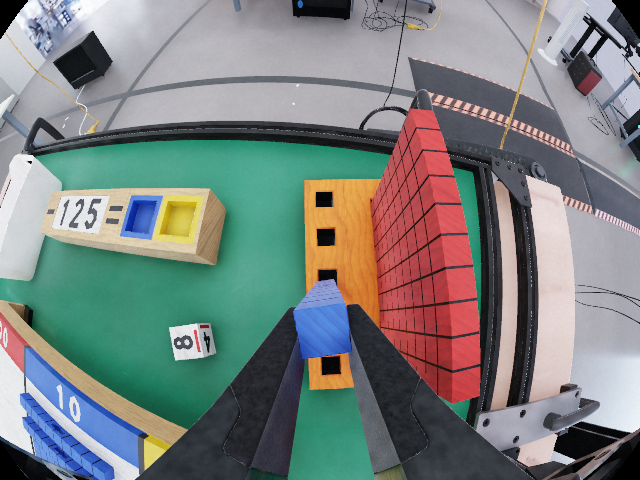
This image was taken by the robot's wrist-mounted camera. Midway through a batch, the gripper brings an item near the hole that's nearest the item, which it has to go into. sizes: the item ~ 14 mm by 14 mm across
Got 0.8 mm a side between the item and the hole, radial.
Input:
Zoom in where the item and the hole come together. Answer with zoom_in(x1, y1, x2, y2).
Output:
zoom_in(260, 240, 360, 340)
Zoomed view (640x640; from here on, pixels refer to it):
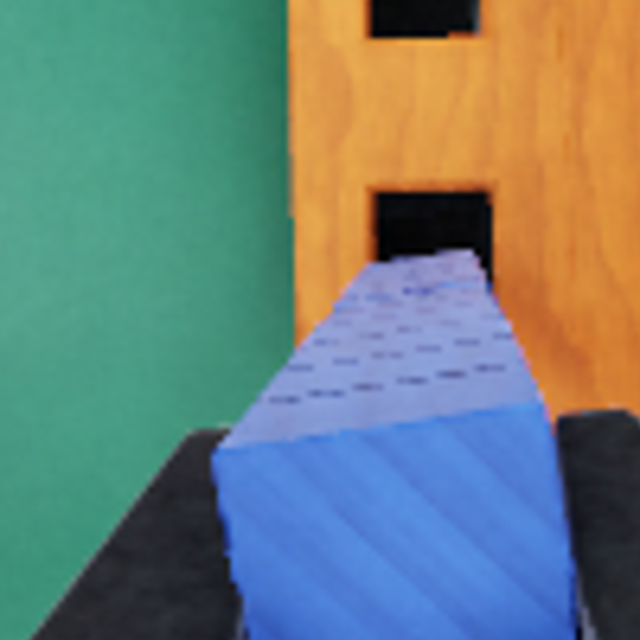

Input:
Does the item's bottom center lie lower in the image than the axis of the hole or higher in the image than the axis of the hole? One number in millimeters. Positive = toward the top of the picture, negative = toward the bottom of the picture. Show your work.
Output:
Bottom at (426, 312), hole at (434, 248)
Gap along the axis ≈ 5.0 mm
Pushed straight in, it lands at (425, 316)
Its miss has a component of 68.3 px toward the bottom of the picture
Scale that way ≈ 7.72 px/mm
Offset = 68.3 / 7.72 = 8.8 mm
Answer: -8.8

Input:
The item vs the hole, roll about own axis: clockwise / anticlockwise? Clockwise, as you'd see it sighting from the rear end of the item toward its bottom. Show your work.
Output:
Across its bottom, its midline runs from (371, 321) to (482, 303)
Matched to the hole, that would run from (370, 314) to (482, 310)
So it's rolled about 7° anticlockwise
Answer: Anticlockwise

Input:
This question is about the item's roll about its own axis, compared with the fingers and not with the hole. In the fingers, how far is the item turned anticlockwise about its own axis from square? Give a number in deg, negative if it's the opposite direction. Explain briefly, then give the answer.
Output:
Across its bottom, its midline runs from (371, 321) to (482, 303)
Square in the fingers, that would run from (370, 315) to (482, 309)
So it's rolled about 6° anticlockwise
Answer: 6

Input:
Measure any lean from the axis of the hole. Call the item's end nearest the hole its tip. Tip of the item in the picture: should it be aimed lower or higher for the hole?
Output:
lower

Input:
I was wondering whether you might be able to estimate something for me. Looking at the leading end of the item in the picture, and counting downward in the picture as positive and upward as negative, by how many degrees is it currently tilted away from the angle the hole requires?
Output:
-11°

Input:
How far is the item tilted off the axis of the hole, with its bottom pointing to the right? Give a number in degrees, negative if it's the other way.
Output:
2

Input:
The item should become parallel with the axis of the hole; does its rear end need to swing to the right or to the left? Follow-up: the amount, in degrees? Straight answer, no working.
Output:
Right, 2°
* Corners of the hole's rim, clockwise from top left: (368, 187), (494, 183), (500, 308), (372, 313)
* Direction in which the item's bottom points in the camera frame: [0.03, 0.10, 0.99]
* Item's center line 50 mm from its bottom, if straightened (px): (441, 259)
